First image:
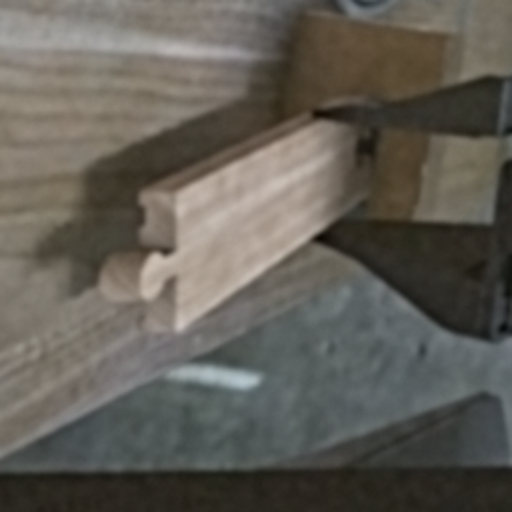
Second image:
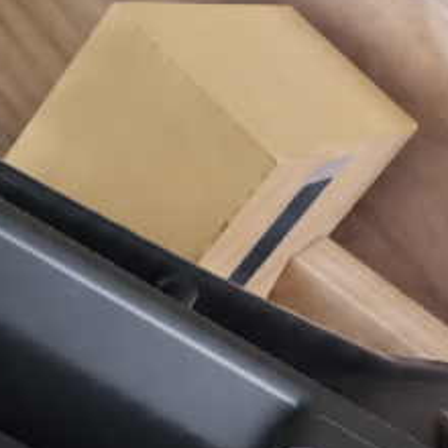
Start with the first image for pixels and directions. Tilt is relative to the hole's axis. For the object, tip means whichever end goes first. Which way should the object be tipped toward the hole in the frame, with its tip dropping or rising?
dropping
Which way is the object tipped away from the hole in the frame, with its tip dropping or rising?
rising
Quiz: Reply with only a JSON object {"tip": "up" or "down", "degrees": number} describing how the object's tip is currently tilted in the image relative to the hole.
{"tip": "up", "degrees": 5.1}
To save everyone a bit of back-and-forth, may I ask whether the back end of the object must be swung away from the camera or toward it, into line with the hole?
Toward
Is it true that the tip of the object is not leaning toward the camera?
No
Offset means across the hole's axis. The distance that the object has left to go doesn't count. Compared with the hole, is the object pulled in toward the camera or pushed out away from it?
Pulled in
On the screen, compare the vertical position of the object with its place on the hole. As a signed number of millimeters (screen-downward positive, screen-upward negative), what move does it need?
+5.3 mm
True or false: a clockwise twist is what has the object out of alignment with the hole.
False
